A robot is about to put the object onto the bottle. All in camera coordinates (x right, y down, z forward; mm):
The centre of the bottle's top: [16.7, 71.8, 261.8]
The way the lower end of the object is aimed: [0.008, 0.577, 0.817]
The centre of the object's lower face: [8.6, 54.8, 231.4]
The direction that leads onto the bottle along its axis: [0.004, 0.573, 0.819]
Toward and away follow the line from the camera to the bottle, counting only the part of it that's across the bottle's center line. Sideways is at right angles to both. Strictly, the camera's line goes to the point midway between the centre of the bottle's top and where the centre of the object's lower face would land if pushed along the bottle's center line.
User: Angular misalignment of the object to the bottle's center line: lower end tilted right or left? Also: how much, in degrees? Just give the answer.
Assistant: 0 degrees

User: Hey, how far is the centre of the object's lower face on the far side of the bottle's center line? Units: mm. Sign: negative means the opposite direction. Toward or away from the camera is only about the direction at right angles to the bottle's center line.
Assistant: -4.4

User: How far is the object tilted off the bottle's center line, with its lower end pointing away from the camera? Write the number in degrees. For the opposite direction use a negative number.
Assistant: 0

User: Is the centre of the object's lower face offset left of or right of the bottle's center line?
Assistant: left
